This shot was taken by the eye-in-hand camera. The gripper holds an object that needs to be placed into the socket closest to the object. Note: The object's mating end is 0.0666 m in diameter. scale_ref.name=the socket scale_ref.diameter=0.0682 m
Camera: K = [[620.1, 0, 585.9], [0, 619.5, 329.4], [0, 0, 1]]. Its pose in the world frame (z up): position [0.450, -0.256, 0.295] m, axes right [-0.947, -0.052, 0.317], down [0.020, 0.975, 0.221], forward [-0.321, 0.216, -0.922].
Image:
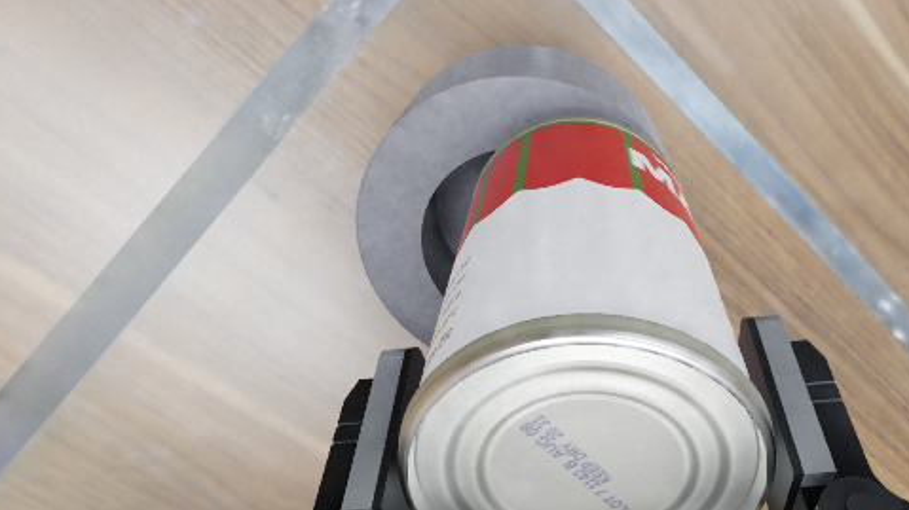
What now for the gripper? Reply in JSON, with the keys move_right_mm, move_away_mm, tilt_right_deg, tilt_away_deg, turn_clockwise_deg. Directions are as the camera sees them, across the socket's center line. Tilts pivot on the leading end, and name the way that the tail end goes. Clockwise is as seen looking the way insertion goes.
{"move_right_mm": -17.3, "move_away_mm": 14.3, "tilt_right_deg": 1, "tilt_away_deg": -2, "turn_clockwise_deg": 0}

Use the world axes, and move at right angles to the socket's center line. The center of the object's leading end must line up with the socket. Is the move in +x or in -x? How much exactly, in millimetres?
+x, 15.0 mm

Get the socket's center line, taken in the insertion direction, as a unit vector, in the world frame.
[-0.24, -0.37, -0.90]

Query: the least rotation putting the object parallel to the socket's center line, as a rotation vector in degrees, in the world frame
[2, -1, 0]

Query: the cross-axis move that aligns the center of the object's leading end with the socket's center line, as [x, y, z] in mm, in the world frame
[15.0, 13.6, -9.7]
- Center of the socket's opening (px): [524, 249]
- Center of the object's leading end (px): [578, 223]
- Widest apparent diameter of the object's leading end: 215 px
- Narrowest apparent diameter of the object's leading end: 197 px
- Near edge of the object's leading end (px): [584, 114]
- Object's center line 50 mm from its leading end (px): [582, 317]
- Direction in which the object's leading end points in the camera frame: [-0.03, -0.59, 0.81]
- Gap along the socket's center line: 9.7 mm
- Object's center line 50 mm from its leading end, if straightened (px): [584, 312]
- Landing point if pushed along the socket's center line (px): [578, 211]
